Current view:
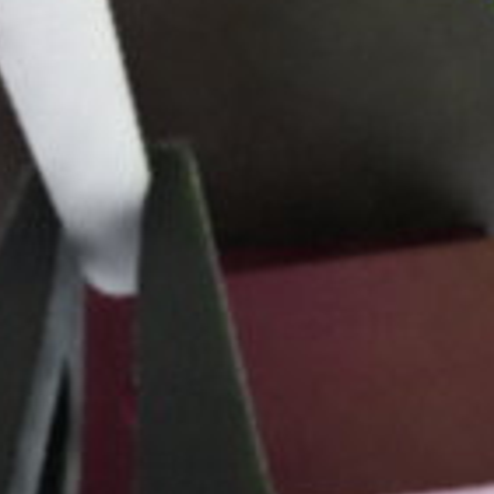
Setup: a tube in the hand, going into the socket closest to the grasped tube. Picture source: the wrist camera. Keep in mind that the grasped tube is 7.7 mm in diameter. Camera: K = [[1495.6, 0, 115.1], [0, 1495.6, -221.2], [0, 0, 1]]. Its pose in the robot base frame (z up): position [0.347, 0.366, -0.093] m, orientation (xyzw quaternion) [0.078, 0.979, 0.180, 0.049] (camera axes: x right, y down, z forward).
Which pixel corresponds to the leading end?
(121, 250)
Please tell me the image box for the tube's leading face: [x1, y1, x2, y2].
[76, 205, 166, 295]
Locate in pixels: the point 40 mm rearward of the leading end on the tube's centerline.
(59, 58)
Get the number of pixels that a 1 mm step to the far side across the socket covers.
9.8
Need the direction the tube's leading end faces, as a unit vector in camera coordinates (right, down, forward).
[0.10, 0.57, 0.82]
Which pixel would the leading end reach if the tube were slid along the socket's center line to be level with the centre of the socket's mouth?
(169, 390)
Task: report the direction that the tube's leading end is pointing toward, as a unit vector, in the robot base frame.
[0.08, 0.82, -0.56]
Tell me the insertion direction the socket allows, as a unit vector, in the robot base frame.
[0.00, 0.93, -0.36]
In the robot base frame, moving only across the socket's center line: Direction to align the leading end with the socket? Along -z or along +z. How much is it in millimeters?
0 mm
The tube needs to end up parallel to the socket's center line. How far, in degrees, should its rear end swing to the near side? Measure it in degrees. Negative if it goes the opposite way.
-14
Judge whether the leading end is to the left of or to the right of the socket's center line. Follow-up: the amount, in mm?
0 mm
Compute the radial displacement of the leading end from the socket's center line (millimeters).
1 mm
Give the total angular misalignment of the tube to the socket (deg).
14°
